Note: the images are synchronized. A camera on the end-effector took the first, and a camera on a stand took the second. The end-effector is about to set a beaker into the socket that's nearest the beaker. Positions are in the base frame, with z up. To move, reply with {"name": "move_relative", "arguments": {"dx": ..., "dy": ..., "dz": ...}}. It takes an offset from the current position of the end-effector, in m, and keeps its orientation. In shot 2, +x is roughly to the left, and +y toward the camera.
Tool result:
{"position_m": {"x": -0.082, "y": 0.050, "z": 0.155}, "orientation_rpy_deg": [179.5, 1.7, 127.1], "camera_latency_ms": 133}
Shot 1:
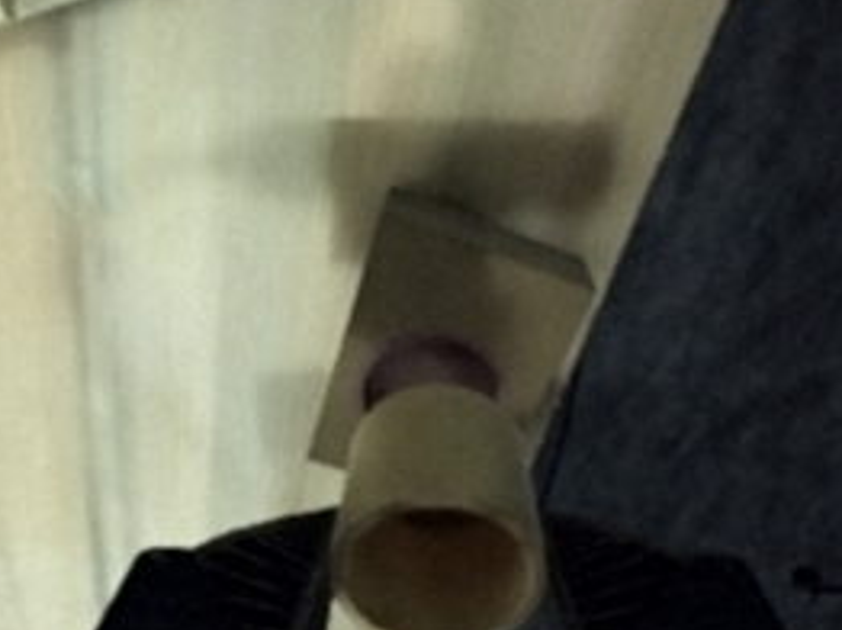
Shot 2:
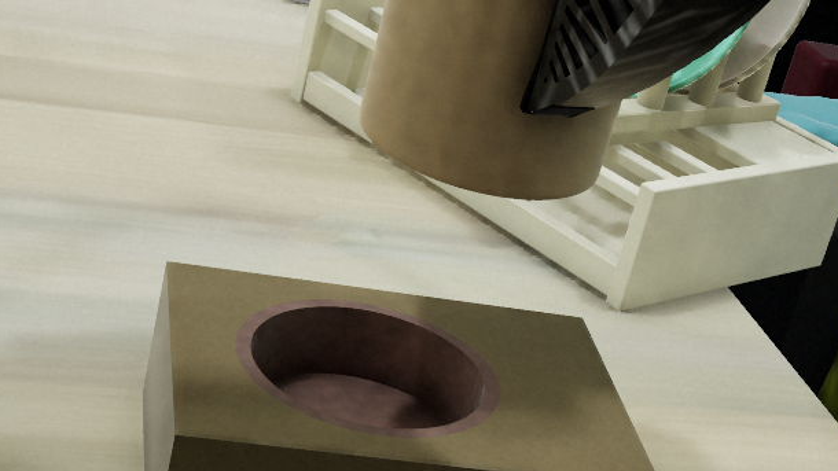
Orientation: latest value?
[179.5, 1.7, 127.1]
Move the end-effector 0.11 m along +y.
{"name": "move_relative", "arguments": {"dx": 0.000, "dy": 0.110, "dz": 0.000}}
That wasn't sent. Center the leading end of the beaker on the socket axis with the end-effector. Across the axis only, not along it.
{"name": "move_relative", "arguments": {"dx": 0.013, "dy": 0.004, "dz": 0.000}}
